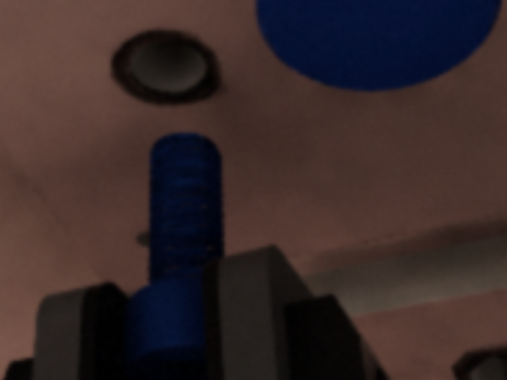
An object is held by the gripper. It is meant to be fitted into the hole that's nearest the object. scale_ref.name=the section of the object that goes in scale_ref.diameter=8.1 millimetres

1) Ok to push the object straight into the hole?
Not yet. Swing the object's rear end 2° to the left and 3° toward the viewer, pivoting on its leading end. Move the object 2.5 mm to the left and 6.7 mm toward the viewer. Then guide it straight in.
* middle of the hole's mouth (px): (167, 69)
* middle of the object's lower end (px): (185, 153)
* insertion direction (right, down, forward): [0.03, -0.72, 0.70]
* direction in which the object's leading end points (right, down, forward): [0.00, -0.75, 0.66]
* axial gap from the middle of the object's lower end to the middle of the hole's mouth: 6.8 mm
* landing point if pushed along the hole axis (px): (187, 110)
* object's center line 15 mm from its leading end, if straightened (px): (181, 261)
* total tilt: 4°
